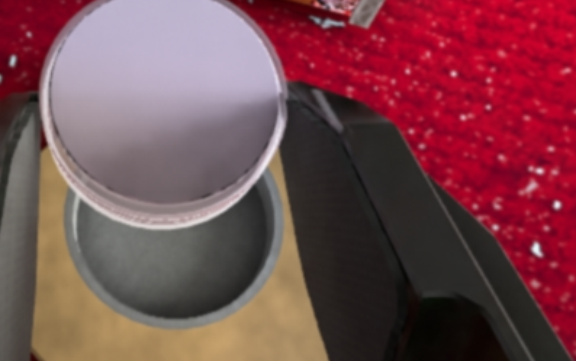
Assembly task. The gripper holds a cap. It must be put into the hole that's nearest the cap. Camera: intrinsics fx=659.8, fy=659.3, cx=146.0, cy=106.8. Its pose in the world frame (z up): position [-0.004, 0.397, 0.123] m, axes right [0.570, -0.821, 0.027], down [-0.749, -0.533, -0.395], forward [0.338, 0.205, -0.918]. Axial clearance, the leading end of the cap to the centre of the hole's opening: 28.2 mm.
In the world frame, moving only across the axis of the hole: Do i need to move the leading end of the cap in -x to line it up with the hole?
Yes
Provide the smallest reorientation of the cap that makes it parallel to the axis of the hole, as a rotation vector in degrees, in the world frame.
[-2, 2, 0]
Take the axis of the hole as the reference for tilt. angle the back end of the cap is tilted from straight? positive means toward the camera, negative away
+3°
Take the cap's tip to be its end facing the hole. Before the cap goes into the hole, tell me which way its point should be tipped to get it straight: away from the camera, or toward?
Toward
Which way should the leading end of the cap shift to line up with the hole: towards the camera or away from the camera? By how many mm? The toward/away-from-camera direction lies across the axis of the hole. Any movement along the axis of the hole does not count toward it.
Towards, 8.5 mm
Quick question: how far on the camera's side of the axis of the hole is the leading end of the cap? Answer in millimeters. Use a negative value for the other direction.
-8.5
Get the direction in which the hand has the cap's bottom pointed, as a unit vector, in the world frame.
[0.04, 0.04, -1.00]
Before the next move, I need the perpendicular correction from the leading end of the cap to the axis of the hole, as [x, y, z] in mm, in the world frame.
[-5.4, -8.8, 0.0]
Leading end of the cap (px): (159, 118)
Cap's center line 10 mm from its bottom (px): (163, 97)
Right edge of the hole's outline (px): (274, 232)
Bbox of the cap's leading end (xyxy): [47, 18, 271, 230]
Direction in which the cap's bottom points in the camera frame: [-0.04, 0.34, 0.94]
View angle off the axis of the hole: 15 deg
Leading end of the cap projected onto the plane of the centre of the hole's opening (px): (153, 169)
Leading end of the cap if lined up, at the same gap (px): (185, 171)
